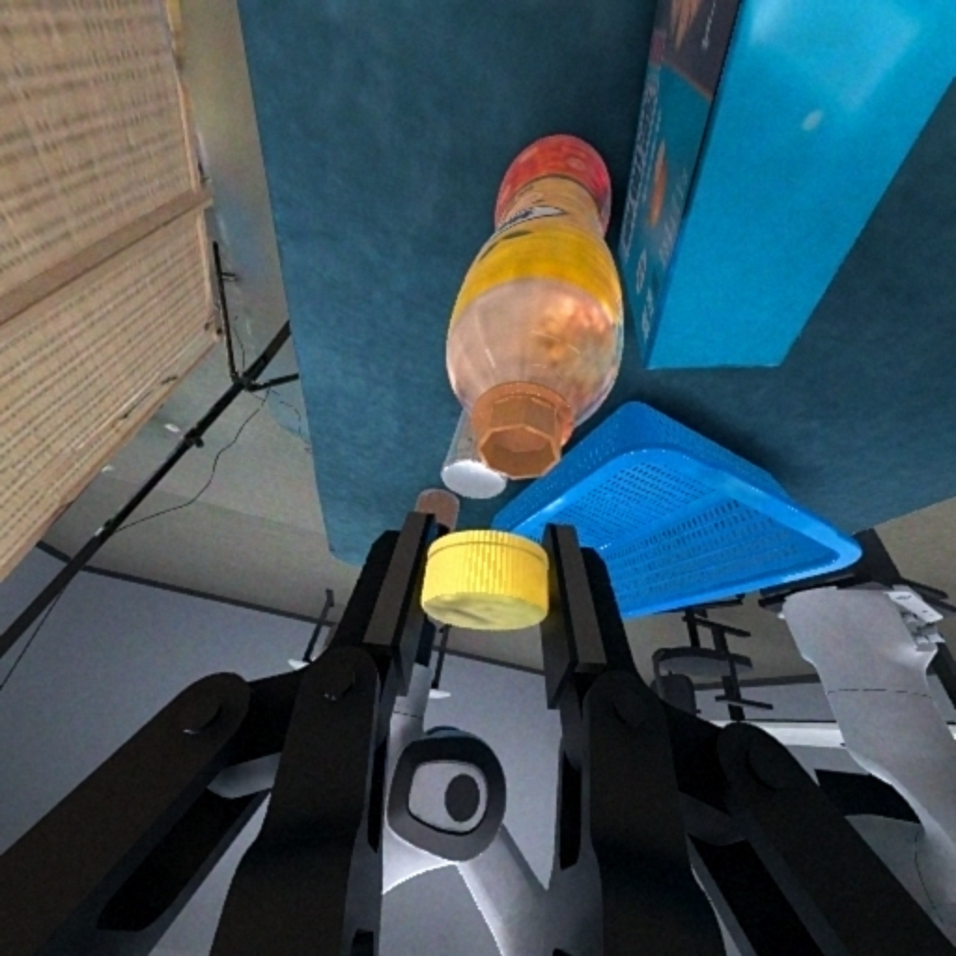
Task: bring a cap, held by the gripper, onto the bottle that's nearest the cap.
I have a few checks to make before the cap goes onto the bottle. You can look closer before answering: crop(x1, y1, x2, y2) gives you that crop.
crop(350, 350, 660, 660)
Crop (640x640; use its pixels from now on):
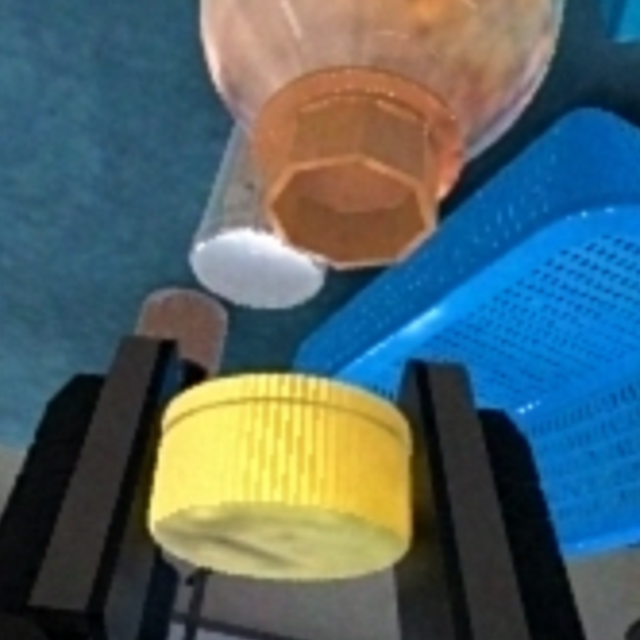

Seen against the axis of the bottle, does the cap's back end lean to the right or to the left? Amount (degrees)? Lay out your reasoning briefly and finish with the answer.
Leading end at (285, 431)
10 mm back along its center line: (281, 512)
If it were straight, that would be at (274, 511)
The difference has a component of 7.3 px to the right
At about 8.62 px/mm, that's 7.3 / 8.62 = 0.8 mm
Its back end leans asin(0.8 / 10) = 5° that way, so its leading end points to the left
=> Right, 5°

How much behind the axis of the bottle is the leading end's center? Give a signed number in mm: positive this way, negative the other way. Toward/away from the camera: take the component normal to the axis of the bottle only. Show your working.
Leading end at (285, 431), bottle at (347, 217)
Gap along the axis ≈ 30.8 mm
Pushed straight on, it lands at (314, 240)
Its miss has a component of 26.7 px away from the viewer
Scale that way ≈ 4.39 px/mm
Offset = 26.7 / 4.39 = 6.1 mm
=> 6.1

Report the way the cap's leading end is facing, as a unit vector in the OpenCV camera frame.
[0.07, -0.80, 0.59]

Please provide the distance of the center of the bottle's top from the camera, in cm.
10.5 cm

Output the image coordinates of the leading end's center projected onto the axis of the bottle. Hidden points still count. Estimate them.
(324, 416)
